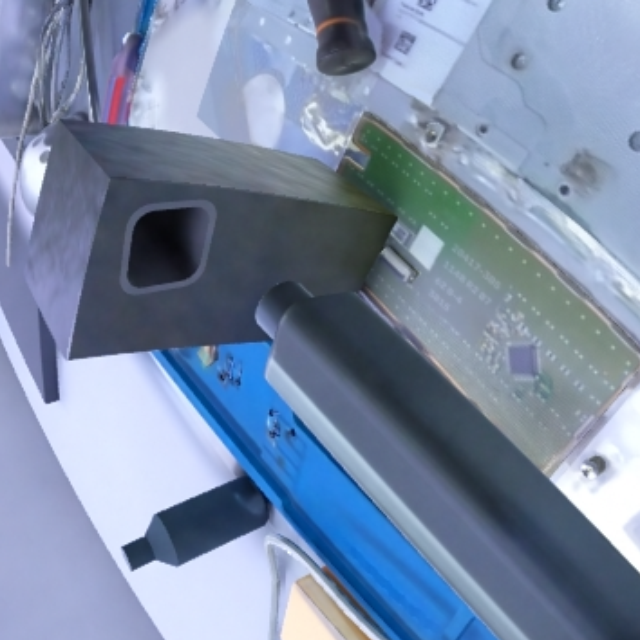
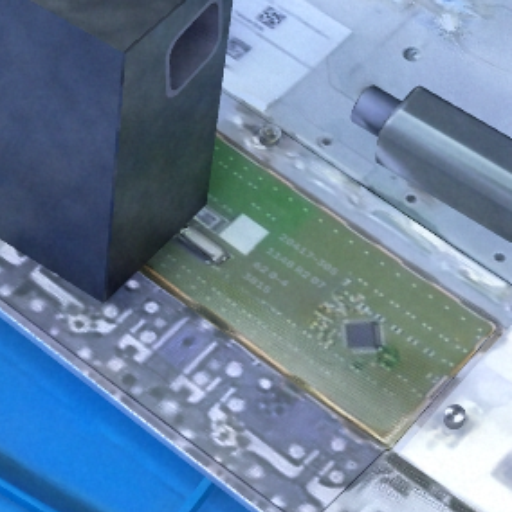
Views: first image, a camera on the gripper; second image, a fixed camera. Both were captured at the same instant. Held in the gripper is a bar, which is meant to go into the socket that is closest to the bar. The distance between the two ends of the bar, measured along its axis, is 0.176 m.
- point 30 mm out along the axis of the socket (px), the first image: [232, 321]
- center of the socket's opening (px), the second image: [194, 46]
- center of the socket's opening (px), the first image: [168, 247]
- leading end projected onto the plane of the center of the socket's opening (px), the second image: [219, 24]
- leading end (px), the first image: [279, 303]
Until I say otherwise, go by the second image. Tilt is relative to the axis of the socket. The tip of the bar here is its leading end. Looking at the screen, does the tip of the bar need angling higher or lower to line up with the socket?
Lower
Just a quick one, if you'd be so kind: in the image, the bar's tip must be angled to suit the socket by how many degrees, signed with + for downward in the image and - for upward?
+2°
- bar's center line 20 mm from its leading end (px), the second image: [436, 146]
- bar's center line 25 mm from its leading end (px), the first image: [370, 397]
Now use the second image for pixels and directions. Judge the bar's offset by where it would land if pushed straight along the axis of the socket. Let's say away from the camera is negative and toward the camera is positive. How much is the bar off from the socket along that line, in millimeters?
-6.8 mm
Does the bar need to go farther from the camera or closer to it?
Closer to the camera, by 6.8 mm.
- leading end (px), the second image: [362, 103]
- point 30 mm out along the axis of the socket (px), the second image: [302, 106]
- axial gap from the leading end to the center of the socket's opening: 39.7 mm
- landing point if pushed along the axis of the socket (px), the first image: [182, 206]
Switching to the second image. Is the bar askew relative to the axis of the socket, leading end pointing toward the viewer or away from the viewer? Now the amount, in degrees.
toward, 1 degree
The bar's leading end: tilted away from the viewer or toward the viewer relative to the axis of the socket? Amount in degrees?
toward, 1 degree
